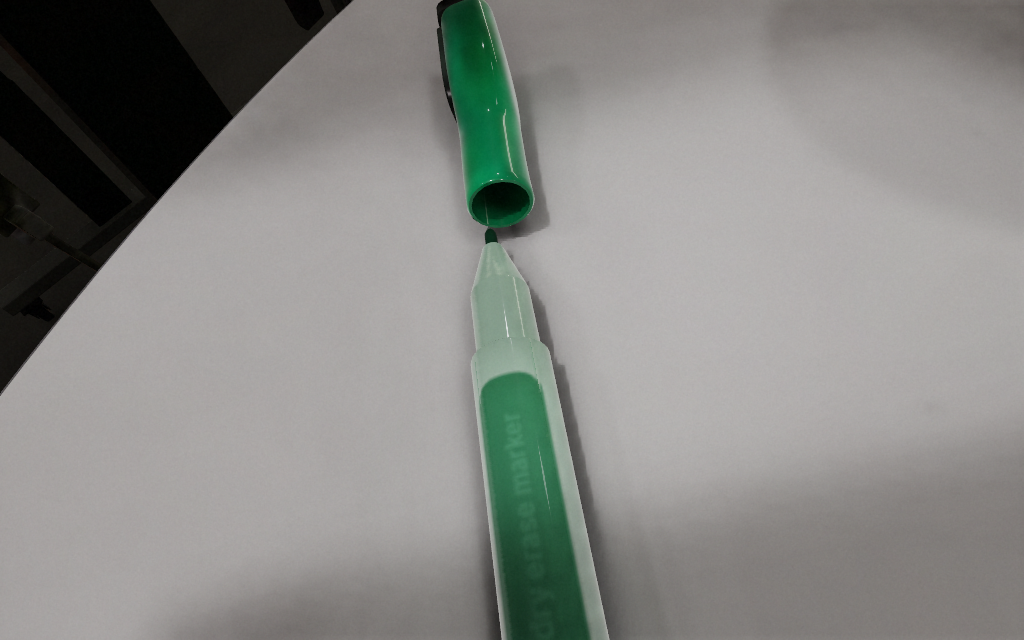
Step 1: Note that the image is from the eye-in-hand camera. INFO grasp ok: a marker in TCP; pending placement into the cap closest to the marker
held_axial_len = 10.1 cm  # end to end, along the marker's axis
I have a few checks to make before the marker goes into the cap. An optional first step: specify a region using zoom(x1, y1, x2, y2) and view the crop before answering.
zoom(370, 120, 620, 370)
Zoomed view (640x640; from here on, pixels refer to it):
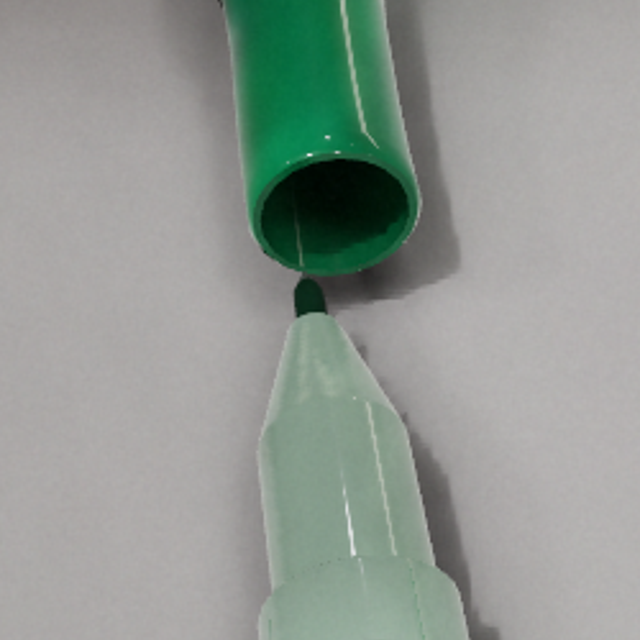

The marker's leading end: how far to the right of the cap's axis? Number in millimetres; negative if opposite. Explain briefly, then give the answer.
Leading end at (304, 269), cap at (335, 216)
Gap along the axis ≈ 2.5 mm
Pushed straight in, it lands at (299, 240)
Its miss has a component of 38.9 px left
Scale that way ≈ 16.57 px/mm
Offset = 38.9 / 16.57 = 2.3 mm
Answer: -2.3

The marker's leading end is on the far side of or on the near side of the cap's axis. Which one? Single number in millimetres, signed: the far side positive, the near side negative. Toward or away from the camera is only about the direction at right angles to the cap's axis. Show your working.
Leading end at (304, 269), cap at (335, 216)
Gap along the axis ≈ 2.5 mm
Pushed straight in, it lands at (299, 240)
Its miss has a component of 18.2 px to the far side
Scale that way ≈ 12.08 px/mm
Offset = 18.2 / 12.08 = 1.5 mm
Answer: 1.5
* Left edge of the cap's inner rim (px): (260, 228)
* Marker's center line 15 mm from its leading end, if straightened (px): (334, 466)
